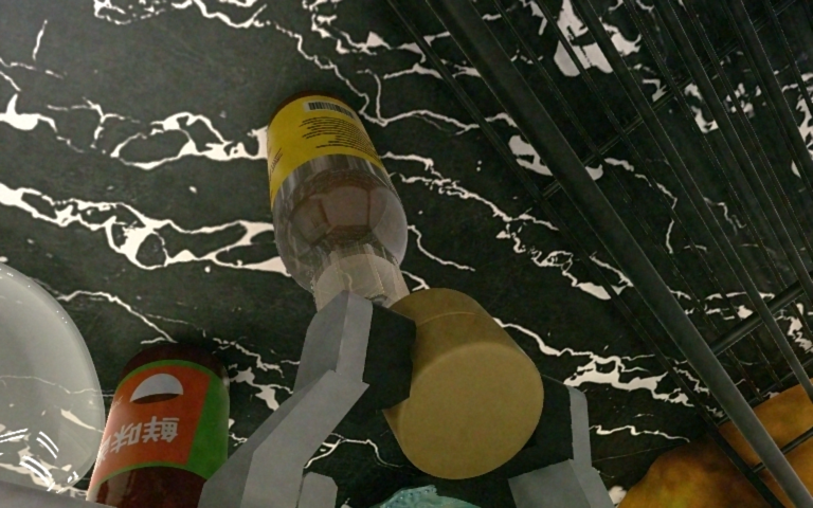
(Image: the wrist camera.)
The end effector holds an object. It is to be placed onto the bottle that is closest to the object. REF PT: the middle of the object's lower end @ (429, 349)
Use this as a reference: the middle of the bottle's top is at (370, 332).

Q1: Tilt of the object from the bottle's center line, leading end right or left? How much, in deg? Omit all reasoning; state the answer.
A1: left, 7°

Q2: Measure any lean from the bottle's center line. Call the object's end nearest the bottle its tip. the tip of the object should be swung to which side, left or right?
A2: right

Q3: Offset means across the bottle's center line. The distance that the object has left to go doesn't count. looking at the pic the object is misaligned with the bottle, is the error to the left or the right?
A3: to the right

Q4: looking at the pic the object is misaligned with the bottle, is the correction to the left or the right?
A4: to the left

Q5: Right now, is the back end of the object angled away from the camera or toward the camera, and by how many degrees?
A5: Toward the camera, 7 degrees

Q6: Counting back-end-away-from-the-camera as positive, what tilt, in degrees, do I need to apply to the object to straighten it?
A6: 7 degrees

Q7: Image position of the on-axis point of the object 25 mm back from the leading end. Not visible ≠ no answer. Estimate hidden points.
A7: (471, 411)

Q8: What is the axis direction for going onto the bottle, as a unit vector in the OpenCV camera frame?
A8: [-0.20, -0.46, 0.86]

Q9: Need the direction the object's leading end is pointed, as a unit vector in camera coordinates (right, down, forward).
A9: [-0.28, -0.33, 0.90]

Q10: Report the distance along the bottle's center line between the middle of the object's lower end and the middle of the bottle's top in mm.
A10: 13.7 mm

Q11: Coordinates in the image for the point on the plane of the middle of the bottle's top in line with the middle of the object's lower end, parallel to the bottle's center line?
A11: (415, 315)

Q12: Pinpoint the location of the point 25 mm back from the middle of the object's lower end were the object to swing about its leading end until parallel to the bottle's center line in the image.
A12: (460, 428)
